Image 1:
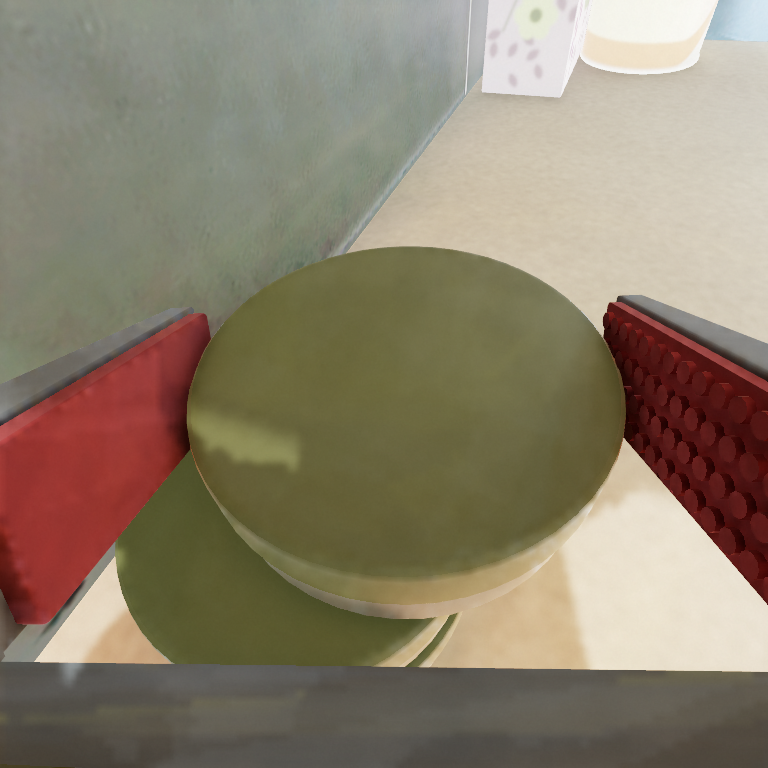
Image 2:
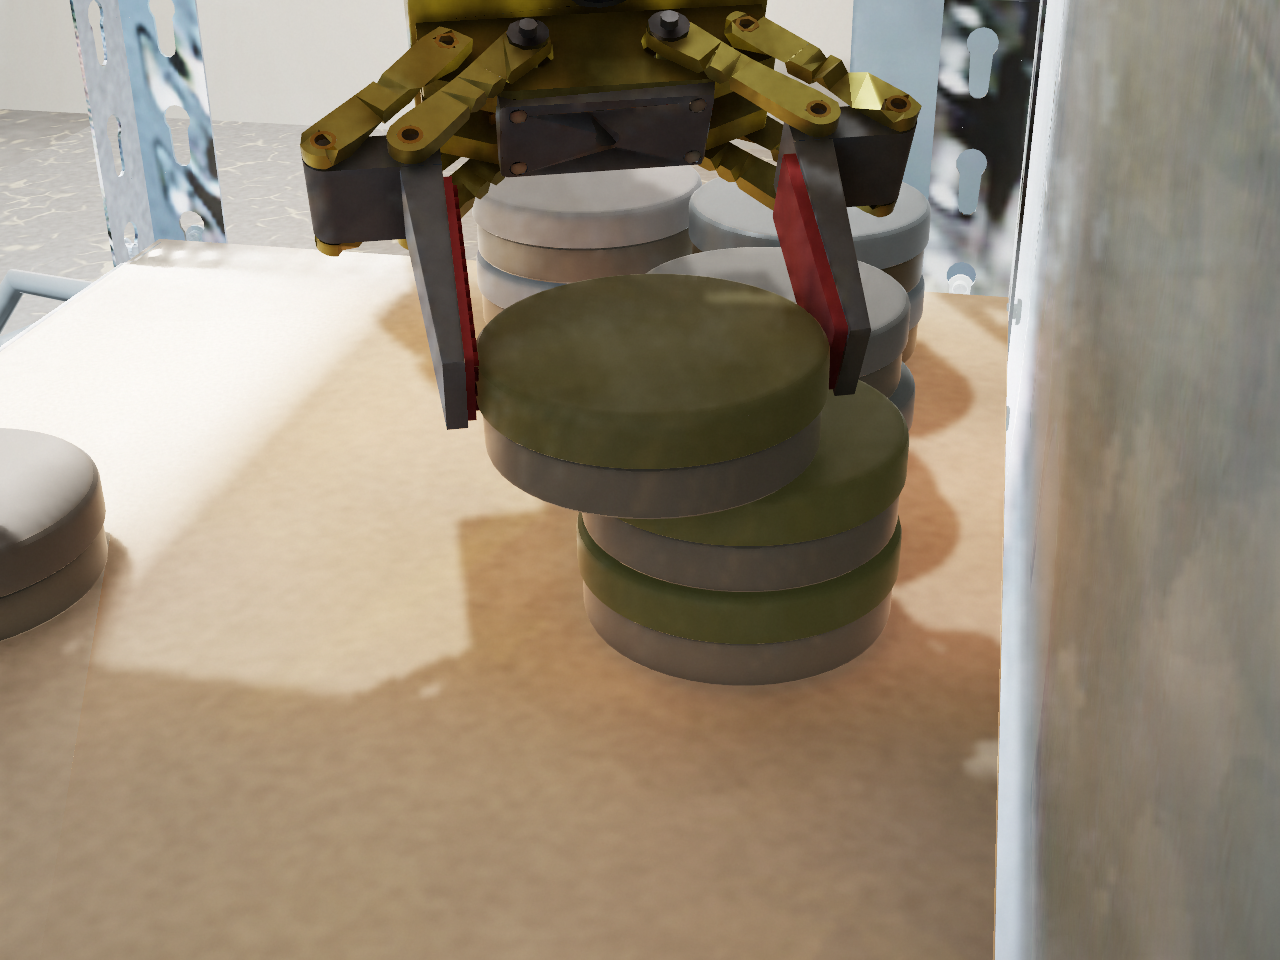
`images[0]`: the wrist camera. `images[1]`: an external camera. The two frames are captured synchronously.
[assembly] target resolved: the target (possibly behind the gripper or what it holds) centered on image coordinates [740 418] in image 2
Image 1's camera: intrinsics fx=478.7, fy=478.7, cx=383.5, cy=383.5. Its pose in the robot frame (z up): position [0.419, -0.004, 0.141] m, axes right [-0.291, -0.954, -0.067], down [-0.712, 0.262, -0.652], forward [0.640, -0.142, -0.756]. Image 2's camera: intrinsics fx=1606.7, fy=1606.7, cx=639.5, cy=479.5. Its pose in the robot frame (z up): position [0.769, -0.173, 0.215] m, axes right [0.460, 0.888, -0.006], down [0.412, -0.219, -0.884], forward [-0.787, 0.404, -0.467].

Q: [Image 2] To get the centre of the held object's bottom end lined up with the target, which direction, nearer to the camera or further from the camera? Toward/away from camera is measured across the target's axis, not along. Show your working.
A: Image 2: bottom at [652, 437], target at [740, 418]
Image 1: bottom at [403, 438], target at [299, 478]
Let g be the gap along the axis, d the offset away from image 2's camera, and s the offset to the right in image 2
s ≈ -20.4 mm
In image 2 it looks -4.8 mm out along the axis: 0.9 g + 0.43 d + 0.01 s = -4.8
In image 1 it looks -0.9 mm out along the axis: 0.54 g - 0.67 d + 0.51 s = -0.9
Solving: g = 1.2 mm, d = -13.2 mm
Final answer: Further
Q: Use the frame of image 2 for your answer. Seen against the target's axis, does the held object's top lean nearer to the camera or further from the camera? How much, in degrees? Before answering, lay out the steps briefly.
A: If it were straight, the held object would be seen about 64° from end-on
It's seen about 62° from end-on
Its top leans 64 - 62 = 2° nearer to the camera, so its bottom points further from the camera
Final answer: Nearer, 2 degrees
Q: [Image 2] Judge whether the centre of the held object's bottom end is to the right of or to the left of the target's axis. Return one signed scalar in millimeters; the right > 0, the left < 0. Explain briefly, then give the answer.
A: Bottom at [652, 437], target at [740, 418]
Gap along the axis ≈ 1.3 mm
Pushed straight on, it lands at [652, 442]
Its miss has a component of 87.7 px to the left
Scale that way ≈ 4.3 px/mm
Offset = 87.7 / 4.3 = 20.4 mm
Final answer: -20.4
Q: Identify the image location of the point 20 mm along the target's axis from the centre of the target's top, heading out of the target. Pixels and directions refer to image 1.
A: [277, 424]
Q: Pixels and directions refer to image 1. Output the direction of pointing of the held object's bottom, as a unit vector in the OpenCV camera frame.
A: [0.05, 0.67, 0.74]
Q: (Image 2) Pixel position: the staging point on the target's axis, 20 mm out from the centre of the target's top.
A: [742, 340]
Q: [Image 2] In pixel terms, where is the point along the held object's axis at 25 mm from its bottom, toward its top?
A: [651, 337]
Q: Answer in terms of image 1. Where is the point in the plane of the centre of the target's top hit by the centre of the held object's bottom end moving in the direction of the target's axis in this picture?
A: [403, 442]
